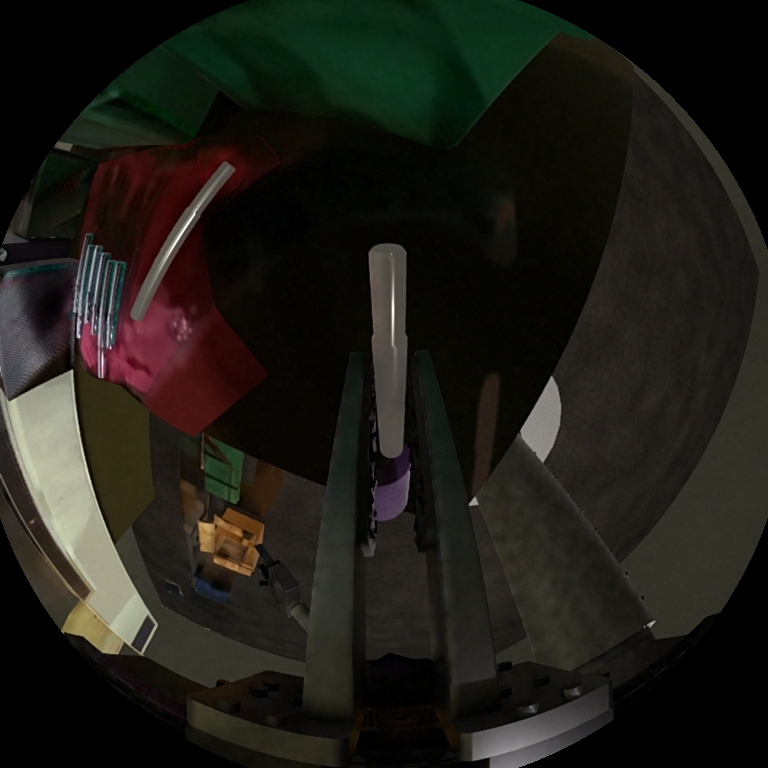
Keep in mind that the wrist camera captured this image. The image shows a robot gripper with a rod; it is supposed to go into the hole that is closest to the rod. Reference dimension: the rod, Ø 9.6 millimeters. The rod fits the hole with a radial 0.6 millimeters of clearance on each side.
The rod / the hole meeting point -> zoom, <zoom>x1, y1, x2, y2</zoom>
<zoom>330, 370, 450, 490</zoom>
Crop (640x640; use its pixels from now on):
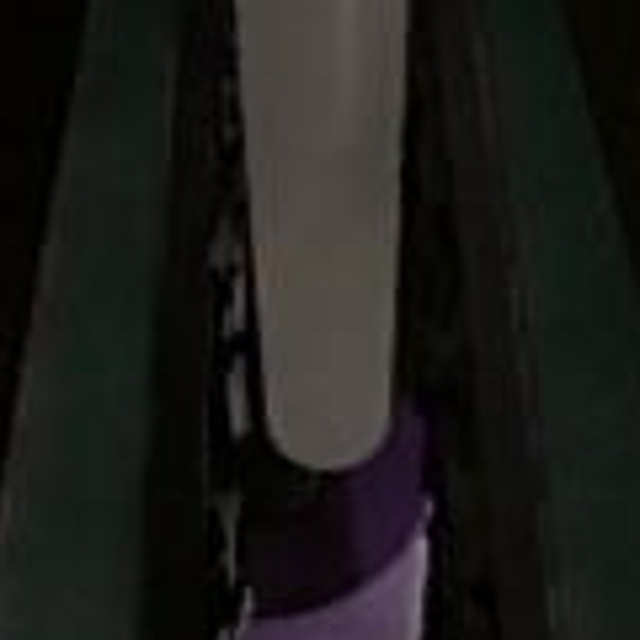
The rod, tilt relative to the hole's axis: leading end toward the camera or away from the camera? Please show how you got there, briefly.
Leading end at (328, 424)
30 mm back along its center line: (324, 191)
If it were straight, that would be at (324, 157)
The difference has a component of 31.9 px toward the camera
At about 10.98 px/mm, that's 31.9 / 10.98 = 2.9 mm
Its rear end leans asin(2.9 / 30) = 6° that way, so its leading end points away from the camera
Answer: Away
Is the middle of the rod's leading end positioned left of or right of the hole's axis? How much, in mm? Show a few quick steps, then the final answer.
Leading end at (328, 424), hole at (255, 468)
Gap along the axis ≈ 2.1 mm
Pushed straight in, it lands at (328, 439)
Its miss has a component of 73.8 px right
Scale that way ≈ 12.44 px/mm
Offset = 73.8 / 12.44 = 5.9 mm
Answer: Right, 5.9 mm
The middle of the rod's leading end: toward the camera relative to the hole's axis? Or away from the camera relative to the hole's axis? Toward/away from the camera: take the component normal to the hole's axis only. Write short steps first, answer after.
Leading end at (328, 424), hole at (255, 468)
Gap along the axis ≈ 2.1 mm
Pushed straight in, it lands at (328, 439)
Its miss has a component of 25.9 px away from the camera
Scale that way ≈ 10.18 px/mm
Offset = 25.9 / 10.18 = 2.5 mm
Answer: Away
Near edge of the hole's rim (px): (257, 524)
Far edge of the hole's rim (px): (254, 414)
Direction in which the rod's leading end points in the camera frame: [0.03, 0.68, 0.73]
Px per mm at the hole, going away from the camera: 10.3
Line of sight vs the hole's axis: 34 degrees
